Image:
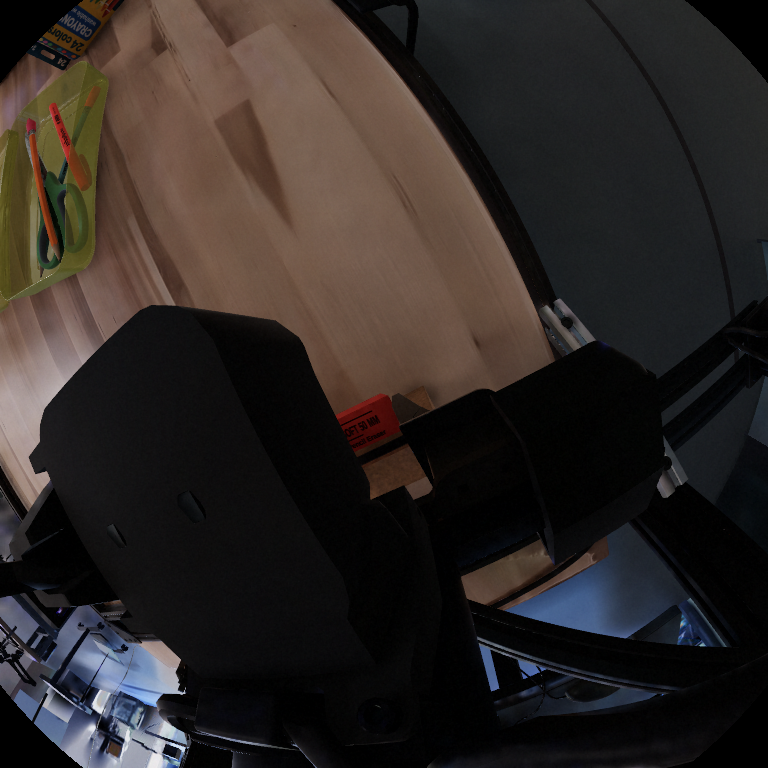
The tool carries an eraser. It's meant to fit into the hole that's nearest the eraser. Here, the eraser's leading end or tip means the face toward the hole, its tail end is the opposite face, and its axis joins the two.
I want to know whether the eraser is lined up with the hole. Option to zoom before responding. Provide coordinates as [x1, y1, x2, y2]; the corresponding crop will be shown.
[280, 360, 450, 530]
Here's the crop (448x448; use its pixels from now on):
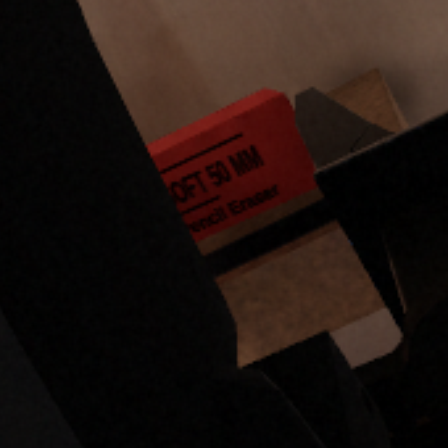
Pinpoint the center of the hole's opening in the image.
(246, 249)
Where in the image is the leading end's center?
(229, 218)
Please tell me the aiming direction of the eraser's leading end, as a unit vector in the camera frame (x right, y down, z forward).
[0.45, 0.83, 0.33]
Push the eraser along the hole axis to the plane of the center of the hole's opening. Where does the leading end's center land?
(247, 248)
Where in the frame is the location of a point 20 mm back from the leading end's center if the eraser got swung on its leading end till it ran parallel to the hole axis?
(176, 134)
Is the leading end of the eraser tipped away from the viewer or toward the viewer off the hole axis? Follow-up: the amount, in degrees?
Away, 5 degrees
